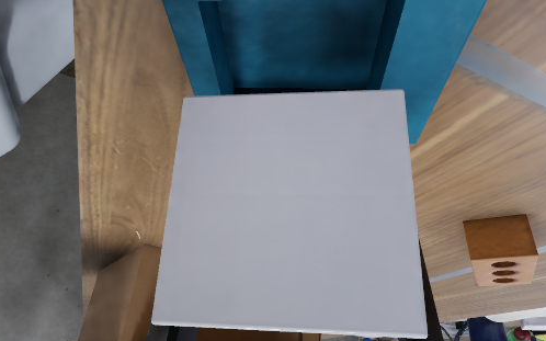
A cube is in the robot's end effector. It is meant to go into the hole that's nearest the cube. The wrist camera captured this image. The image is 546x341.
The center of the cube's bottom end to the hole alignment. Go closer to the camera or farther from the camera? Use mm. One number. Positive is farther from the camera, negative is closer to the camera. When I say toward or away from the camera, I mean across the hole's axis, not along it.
+0.1

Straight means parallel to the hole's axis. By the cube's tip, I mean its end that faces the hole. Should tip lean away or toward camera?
away

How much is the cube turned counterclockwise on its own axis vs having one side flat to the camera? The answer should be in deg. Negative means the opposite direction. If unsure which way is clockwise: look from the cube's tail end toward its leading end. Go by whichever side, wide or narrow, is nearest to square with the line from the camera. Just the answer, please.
+4.0

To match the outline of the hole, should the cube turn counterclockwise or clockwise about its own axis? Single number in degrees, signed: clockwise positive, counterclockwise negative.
+3.4

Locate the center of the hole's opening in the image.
[298, 75]

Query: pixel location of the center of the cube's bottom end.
[296, 140]

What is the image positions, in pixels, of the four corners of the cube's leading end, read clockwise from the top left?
[182, 95], [404, 87], [373, 171], [230, 172]

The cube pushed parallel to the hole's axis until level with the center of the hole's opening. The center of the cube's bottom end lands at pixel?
[298, 75]

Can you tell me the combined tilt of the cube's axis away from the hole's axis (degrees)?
9.0 deg
